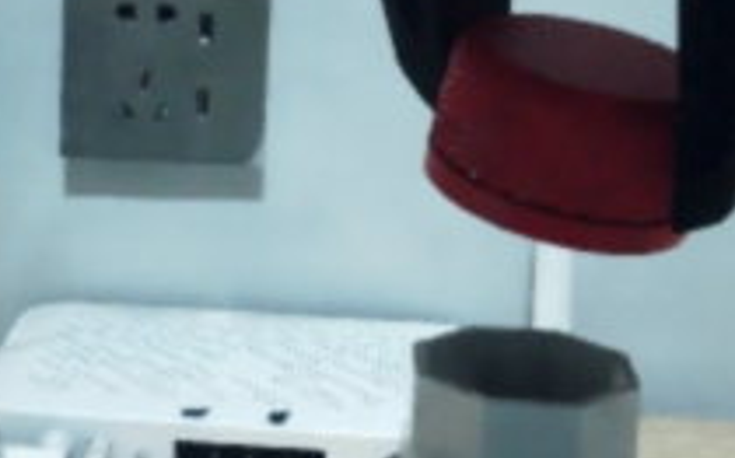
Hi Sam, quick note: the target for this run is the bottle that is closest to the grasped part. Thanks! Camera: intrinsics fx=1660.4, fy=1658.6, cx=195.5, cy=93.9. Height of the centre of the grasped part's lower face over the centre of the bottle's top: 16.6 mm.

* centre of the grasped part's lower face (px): (555, 192)
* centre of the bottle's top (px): (523, 363)
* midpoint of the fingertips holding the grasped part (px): (582, 146)
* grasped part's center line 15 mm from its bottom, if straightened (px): (564, 63)
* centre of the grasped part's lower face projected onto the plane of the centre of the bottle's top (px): (545, 330)
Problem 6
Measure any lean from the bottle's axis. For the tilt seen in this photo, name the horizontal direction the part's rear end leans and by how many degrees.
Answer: Right, 10°
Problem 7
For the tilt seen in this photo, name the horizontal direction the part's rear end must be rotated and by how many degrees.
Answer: Left, 10°
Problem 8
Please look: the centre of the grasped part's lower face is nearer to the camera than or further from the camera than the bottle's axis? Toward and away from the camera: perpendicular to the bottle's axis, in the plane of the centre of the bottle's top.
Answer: further
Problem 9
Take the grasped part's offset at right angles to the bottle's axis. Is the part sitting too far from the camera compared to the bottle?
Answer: Yes
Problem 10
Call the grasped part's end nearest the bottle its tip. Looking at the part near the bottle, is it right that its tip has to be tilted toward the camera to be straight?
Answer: Yes
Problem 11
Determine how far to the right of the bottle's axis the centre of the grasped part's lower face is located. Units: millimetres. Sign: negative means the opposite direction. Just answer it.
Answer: 2
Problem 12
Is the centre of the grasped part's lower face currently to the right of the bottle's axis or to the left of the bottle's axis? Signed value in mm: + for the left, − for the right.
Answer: -2
